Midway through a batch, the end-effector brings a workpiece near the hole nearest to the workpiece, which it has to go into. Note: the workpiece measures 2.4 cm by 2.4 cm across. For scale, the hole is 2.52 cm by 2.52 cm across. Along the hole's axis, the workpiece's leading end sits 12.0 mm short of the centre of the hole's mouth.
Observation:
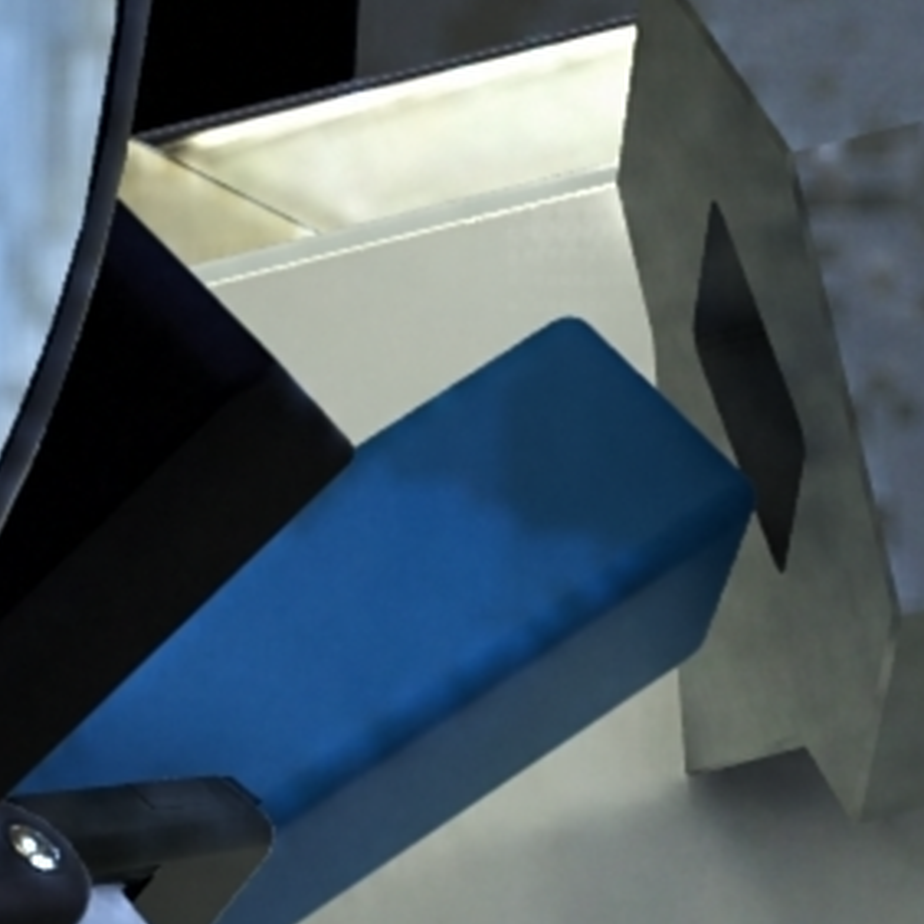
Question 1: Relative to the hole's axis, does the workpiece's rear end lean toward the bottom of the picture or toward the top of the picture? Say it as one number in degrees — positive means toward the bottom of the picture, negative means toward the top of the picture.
16
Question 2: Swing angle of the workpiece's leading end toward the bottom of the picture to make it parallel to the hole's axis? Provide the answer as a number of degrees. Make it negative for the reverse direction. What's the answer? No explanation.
16
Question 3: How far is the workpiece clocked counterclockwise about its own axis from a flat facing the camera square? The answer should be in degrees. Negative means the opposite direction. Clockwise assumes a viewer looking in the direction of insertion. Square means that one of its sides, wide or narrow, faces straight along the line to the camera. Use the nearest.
22
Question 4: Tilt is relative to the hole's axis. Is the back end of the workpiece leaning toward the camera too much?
Yes
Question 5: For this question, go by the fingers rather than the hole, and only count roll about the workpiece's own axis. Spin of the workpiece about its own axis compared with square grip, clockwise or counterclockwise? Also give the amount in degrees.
counterclockwise, 2 degrees
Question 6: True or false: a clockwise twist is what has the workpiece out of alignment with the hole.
False
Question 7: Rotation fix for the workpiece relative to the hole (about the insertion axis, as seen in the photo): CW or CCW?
CW
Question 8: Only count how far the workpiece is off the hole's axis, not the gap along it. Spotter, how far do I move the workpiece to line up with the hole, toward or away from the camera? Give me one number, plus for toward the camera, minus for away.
-7.0 mm
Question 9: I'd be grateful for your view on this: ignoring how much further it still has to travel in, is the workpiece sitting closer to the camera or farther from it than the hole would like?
closer
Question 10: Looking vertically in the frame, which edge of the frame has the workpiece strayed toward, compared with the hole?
The bottom edge
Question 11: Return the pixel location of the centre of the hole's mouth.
x=747, y=388
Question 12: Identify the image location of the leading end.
x=644, y=475
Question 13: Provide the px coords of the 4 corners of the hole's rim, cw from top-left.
x=712, y=188, x=807, y=441, x=782, y=585, x=690, y=337
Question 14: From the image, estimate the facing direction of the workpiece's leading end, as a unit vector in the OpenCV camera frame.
[0.70, -0.48, 0.53]
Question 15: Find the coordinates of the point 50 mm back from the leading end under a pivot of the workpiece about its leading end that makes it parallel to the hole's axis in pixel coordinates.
x=66, y=621
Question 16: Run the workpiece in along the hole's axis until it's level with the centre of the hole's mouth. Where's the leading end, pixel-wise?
x=780, y=441
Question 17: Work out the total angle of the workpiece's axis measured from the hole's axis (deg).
27 degrees
